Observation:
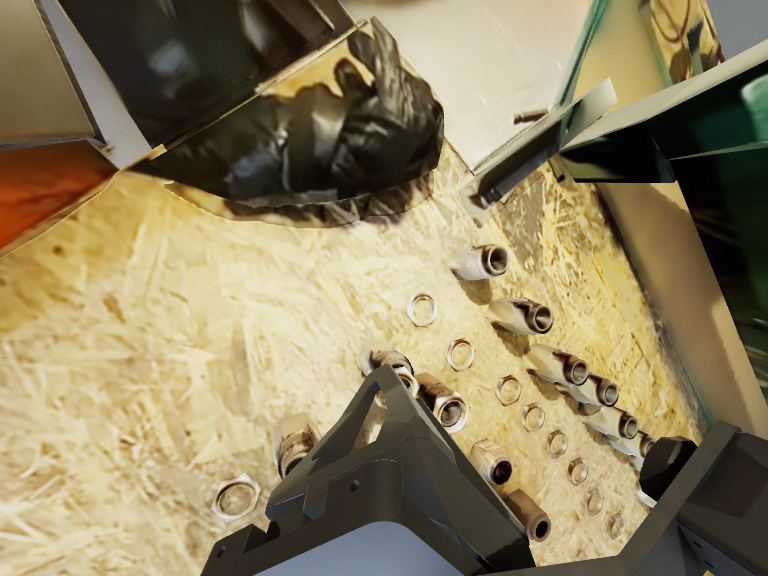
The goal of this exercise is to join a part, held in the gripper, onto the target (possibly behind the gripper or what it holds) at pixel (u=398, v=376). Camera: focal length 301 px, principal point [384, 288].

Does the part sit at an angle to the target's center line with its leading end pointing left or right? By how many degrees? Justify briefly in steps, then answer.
Leading end at [394, 388]
10 mm back along its center line: [398, 398]
If it were straight, that would be at [401, 394]
The difference has a component of 2.9 px left
At about 1.69 px/mm, that's 2.9 / 1.69 = 1.7 mm
Its tail end leans asin(1.7 / 10) = 10° that way, so its leading end points right
Answer: 10 degrees right
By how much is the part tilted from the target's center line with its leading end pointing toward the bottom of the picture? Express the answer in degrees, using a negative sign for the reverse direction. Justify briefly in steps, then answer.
Leading end at [394, 388]
10 mm back along its center line: [398, 398]
If it were straight, that would be at [401, 394]
The difference has a component of 4.0 px toward the bottom of the picture
At about 1.8 px/mm, that's 4.0 / 1.8 = 2.2 mm
Its tail end leans asin(2.2 / 10) = 13° that way, so its leading end points toward the top of the picture
Answer: -13
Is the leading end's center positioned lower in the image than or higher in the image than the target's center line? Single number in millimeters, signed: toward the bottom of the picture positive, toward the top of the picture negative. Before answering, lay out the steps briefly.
Leading end at [394, 388], target at [398, 376]
Gap along the axis ≈ 9.2 mm
Pushed straight on, it lands at [388, 382]
Its miss has a component of 5.3 px toward the bottom of the picture
Scale that way ≈ 1.62 px/mm
Offset = 5.3 / 1.62 = 3.3 mm
Answer: +3.3
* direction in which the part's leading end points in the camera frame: [-0.19, -0.25, 0.95]
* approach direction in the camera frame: [-0.36, -0.03, 0.93]
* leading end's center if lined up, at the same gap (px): [405, 381]
